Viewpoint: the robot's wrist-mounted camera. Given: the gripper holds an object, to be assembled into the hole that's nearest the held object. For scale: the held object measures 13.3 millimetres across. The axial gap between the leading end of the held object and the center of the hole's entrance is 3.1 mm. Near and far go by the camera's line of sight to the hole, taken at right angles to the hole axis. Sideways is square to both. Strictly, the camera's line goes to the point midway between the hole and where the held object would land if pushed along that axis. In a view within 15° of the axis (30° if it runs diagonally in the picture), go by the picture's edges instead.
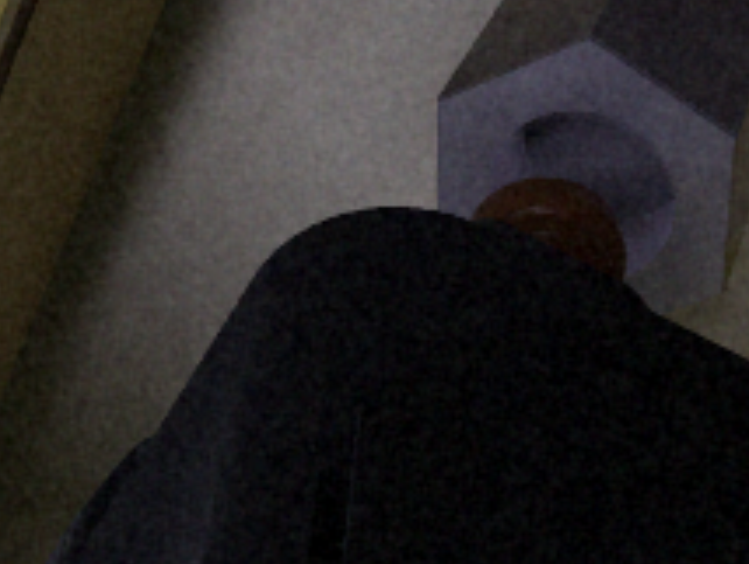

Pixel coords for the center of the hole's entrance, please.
(581, 198)
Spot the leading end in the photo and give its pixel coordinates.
(543, 242)
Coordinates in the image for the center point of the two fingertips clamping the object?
(519, 306)
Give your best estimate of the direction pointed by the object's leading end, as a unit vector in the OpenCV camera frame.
[-0.05, -0.58, 0.81]
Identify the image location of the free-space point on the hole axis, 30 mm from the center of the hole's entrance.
(494, 382)
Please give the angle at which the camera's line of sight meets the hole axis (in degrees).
28.4
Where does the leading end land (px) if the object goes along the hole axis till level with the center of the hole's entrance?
(552, 226)
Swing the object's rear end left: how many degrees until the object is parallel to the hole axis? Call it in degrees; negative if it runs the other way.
15.0
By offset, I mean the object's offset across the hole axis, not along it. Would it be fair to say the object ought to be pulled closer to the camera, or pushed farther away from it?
pulled
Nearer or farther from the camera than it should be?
farther
